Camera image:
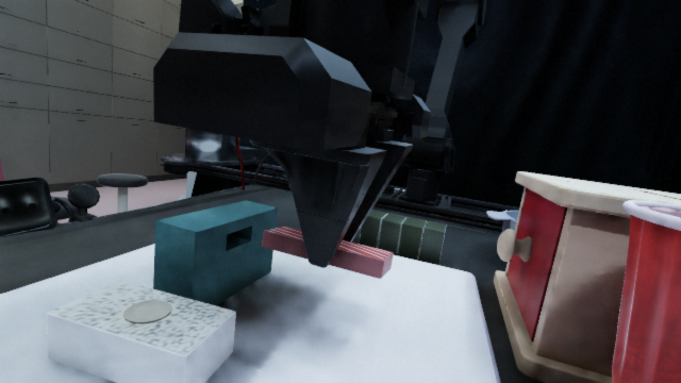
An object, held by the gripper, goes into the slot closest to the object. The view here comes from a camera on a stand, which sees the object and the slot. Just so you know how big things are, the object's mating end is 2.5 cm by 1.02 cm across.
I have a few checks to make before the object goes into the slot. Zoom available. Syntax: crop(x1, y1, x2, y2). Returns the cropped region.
crop(180, 80, 460, 360)
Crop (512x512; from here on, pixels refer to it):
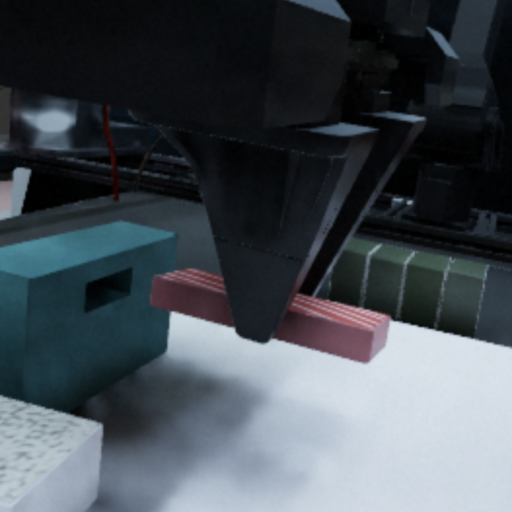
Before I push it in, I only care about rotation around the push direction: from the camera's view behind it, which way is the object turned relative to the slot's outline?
Clockwise
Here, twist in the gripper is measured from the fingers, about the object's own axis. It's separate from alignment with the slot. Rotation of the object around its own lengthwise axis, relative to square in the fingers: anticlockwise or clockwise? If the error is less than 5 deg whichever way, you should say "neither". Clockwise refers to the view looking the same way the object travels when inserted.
Clockwise
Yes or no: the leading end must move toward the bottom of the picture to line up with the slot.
Yes
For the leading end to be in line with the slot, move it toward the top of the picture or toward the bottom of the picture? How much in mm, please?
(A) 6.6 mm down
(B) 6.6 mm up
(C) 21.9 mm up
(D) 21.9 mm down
A
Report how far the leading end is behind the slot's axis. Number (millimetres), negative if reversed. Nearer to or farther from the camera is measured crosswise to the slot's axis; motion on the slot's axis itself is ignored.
1.1
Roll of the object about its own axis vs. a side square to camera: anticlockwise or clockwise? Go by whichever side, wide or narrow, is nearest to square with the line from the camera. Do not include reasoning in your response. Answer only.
Anticlockwise
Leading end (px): (170, 285)
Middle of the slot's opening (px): (109, 289)
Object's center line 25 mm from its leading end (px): (234, 301)
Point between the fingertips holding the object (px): (273, 325)
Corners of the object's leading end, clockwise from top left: (151, 275), (191, 267), (187, 294), (147, 305)
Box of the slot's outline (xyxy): [83, 266, 132, 313]
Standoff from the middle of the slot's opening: 22.5 mm
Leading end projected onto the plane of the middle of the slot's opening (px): (117, 271)
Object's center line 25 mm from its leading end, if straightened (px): (234, 302)
